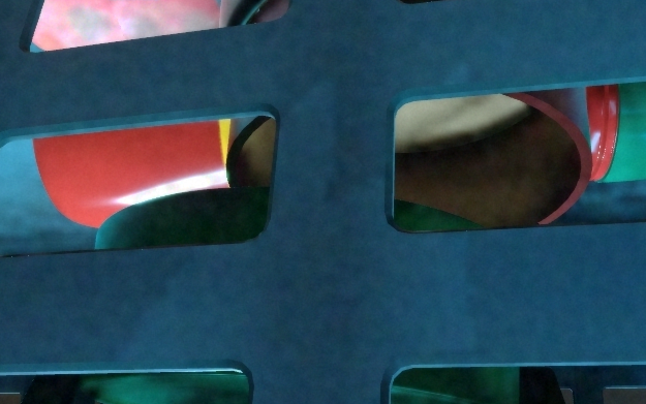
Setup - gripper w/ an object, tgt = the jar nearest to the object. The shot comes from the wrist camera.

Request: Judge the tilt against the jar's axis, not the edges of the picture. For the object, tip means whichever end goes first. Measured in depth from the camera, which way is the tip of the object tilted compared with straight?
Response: Toward the camera

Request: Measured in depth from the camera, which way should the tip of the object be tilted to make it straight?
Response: Away from the camera

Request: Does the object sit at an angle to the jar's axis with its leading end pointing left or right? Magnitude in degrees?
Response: 1° right

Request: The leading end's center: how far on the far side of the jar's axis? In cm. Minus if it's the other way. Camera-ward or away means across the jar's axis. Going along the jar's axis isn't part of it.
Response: 0.3

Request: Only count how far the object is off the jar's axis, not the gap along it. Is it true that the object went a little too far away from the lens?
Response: Yes

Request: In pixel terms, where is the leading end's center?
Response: (305, 264)

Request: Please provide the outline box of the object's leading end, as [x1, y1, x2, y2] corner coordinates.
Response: [97, 185, 519, 313]

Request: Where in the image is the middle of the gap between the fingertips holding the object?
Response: (299, 355)

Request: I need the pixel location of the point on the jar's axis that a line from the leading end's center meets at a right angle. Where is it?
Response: (403, 259)

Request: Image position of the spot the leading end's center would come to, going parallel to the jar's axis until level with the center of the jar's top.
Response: (309, 189)
